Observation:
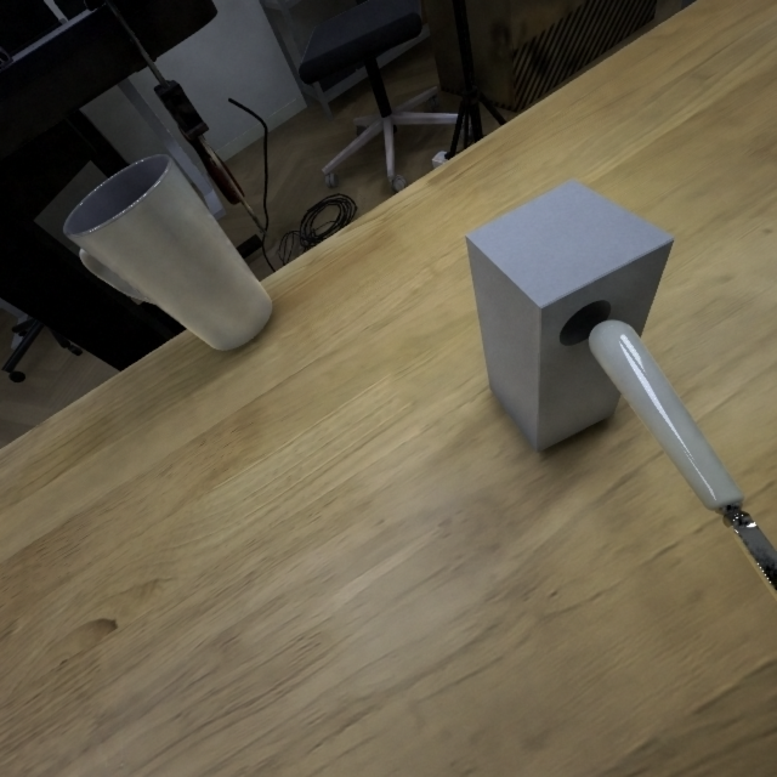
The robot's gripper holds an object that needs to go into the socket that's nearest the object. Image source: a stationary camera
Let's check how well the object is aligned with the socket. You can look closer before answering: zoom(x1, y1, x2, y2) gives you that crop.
zoom(497, 270, 777, 550)
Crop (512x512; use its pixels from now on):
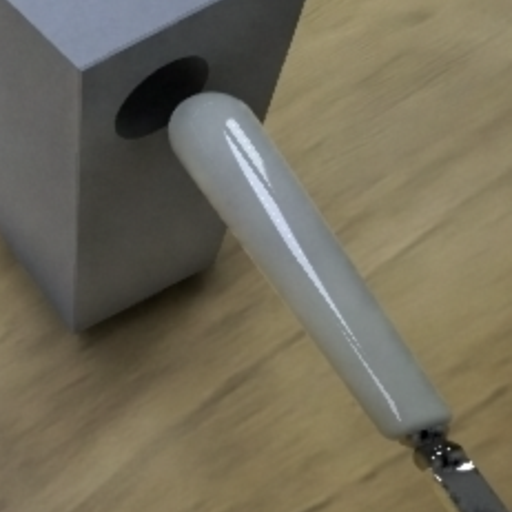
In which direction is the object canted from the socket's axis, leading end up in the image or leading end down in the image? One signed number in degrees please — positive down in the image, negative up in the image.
-11
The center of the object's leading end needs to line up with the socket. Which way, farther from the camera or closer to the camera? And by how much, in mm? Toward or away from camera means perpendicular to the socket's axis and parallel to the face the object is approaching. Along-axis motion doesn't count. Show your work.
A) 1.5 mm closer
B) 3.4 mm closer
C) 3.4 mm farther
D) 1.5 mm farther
Leading end at (190, 101), socket at (161, 99)
Gap along the axis ≈ 2.5 mm
Pushed straight in, it lands at (181, 93)
Its miss has a component of 9.2 px farther from the camera
Scale that way ≈ 2.73 px/mm
Offset = 9.2 / 2.73 = 3.4 mm
=> B
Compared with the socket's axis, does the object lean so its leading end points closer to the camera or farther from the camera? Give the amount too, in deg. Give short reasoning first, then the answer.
If it were straight, the object would be seen about 62° from end-on
It's seen about 59° from end-on
Its rear end leans 62 - 59 = 3° closer to the camera, so its leading end points farther from the camera
=> 3 degrees farther
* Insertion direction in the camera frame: [-0.35, -0.71, 0.62]
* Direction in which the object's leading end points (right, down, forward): [-0.18, -0.80, 0.57]
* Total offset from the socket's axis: 4.5 mm
